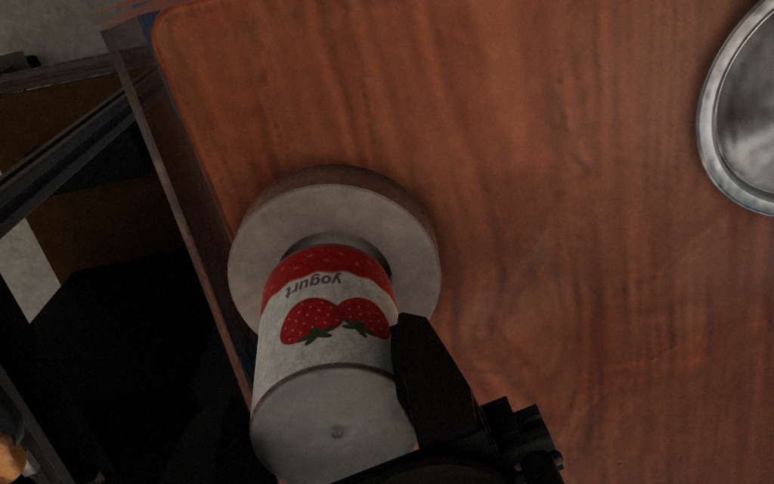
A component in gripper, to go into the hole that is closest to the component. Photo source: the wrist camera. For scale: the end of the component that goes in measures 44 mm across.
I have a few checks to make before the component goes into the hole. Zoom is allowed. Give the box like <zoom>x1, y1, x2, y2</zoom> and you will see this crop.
<zoom>100, 50, 480, 430</zoom>
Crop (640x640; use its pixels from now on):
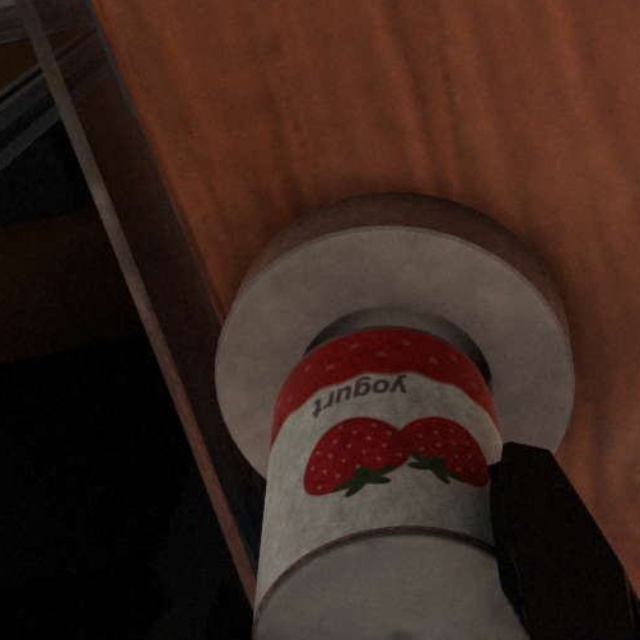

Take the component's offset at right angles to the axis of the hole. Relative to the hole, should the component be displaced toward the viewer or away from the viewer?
Away from the viewer

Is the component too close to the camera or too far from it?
Too close

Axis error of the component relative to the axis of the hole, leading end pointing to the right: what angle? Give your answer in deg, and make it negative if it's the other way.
-7

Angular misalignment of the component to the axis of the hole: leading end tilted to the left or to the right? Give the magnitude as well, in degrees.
7° left

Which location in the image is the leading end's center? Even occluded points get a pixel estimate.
(384, 416)

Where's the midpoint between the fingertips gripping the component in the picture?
(391, 567)

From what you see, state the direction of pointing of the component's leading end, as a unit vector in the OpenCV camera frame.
[-0.12, -0.51, 0.85]

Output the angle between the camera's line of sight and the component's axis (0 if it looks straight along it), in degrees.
36

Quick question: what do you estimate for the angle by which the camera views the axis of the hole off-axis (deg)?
33

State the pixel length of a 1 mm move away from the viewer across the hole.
3.6

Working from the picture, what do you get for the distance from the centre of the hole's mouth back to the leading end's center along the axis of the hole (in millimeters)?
28.6

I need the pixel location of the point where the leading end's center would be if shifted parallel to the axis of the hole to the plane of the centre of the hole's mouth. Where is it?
(394, 345)
